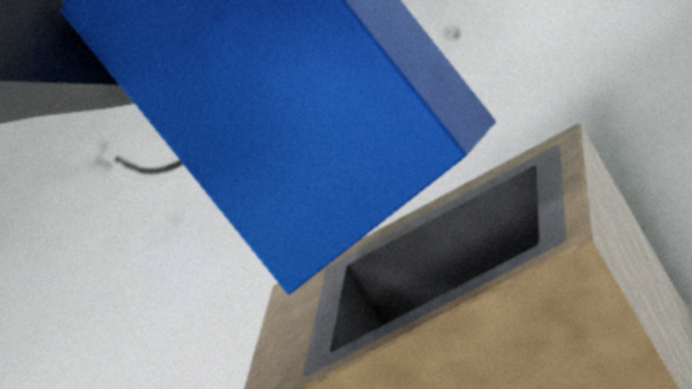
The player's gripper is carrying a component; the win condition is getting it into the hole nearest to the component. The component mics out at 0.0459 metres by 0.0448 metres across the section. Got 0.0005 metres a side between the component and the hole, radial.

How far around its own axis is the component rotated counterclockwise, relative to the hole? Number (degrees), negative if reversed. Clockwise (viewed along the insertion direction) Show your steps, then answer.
Across its leading end, its midline runs from (311, 271) to (483, 137)
Matched to the hole, that would run from (311, 272) to (483, 137)
So it's rolled about 0°
Answer: 0

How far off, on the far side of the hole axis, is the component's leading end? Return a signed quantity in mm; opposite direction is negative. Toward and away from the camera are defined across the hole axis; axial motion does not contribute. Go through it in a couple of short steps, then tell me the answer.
Leading end at (396, 205), hole at (436, 255)
Gap along the axis ≈ 11.7 mm
Pushed straight in, it lands at (425, 253)
Its miss has a component of 7.4 px away from the camera
Scale that way ≈ 1.47 px/mm
Offset = 7.4 / 1.47 = 5.0 mm
Answer: 5.0

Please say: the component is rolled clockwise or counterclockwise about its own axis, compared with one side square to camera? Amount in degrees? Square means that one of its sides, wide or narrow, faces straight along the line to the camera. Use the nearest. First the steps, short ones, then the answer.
Across its leading end, its midline runs from (311, 271) to (483, 137)
Square to the camera, that would run from (308, 275) to (484, 135)
So it's rolled about 14° clockwise
Answer: clockwise, 14°

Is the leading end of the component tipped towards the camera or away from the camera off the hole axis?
towards

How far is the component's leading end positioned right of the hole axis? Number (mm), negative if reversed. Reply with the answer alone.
-1.7

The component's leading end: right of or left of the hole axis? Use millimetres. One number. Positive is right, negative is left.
-1.7

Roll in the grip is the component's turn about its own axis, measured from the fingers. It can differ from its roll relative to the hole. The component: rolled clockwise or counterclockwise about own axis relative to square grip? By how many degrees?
0°

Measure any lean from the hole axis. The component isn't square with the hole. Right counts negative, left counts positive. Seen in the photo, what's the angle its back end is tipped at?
7°

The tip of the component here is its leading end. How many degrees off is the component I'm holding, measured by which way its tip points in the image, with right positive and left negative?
7°

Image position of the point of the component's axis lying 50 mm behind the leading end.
(239, 8)

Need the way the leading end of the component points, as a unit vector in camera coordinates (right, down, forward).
[0.62, 0.78, 0.05]

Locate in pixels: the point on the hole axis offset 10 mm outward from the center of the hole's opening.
(411, 213)

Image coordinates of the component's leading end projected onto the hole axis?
(407, 206)
